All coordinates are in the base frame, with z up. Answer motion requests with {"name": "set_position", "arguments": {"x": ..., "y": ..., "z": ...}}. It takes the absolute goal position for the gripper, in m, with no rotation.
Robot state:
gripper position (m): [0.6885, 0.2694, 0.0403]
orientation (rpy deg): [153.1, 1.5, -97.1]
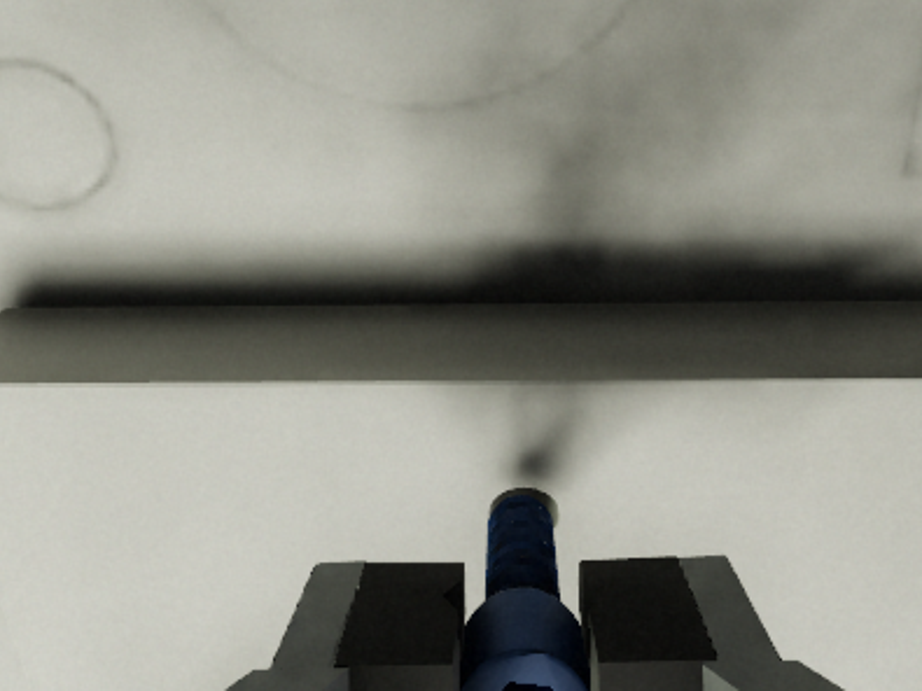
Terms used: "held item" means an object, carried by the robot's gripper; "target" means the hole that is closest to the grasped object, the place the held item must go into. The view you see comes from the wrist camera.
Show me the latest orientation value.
[153.1, 1.5, -97.1]

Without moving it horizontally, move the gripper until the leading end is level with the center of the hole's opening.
{"name": "set_position", "arguments": {"x": 0.6885, "y": 0.2694, "z": 0.0358}}

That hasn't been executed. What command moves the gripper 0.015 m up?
{"name": "set_position", "arguments": {"x": 0.6885, "y": 0.2694, "z": 0.0553}}
